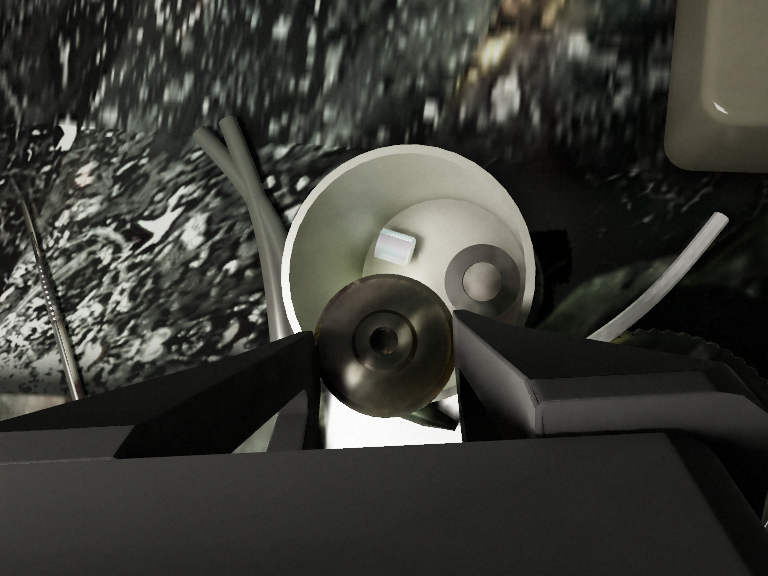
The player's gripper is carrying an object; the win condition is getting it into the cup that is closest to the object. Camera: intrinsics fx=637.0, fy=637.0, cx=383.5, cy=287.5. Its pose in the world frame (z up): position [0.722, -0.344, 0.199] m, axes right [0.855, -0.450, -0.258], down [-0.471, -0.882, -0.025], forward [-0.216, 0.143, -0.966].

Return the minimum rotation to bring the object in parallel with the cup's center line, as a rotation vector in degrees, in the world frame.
[8, -15, 0]
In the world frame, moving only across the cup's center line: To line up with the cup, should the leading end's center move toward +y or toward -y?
+y
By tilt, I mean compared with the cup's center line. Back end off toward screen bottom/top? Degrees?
Toward screen top, 14°
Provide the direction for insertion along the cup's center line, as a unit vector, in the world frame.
[0.00, 0.00, -1.00]
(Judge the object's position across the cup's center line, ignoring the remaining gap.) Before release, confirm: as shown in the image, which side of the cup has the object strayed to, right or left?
Left
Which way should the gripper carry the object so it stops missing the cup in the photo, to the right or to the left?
It should carry it to the right.
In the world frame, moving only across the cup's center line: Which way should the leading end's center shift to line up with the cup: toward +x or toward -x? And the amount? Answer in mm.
+x, 9 mm
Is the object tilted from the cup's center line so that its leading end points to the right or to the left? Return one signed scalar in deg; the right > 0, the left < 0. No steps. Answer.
-10
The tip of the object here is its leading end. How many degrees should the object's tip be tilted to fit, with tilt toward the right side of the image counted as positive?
10°
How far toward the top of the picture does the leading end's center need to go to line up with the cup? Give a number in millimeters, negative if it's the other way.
+16
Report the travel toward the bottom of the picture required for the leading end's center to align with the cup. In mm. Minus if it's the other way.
-16
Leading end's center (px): [386, 346]
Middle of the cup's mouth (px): [401, 274]
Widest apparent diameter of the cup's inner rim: 244 px
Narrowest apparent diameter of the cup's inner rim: 235 px
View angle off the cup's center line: 14°
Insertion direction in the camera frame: [0.26, 0.03, 0.97]
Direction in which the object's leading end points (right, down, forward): [0.08, 0.26, 0.96]
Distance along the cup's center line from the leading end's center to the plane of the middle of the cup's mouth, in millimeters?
Can't tell exactly when looking along the axis: roughly 2 to 18 mm. A look from the side would settle it.
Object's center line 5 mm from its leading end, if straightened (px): [380, 347]
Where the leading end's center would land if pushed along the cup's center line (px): [394, 344]
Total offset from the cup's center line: 16 mm
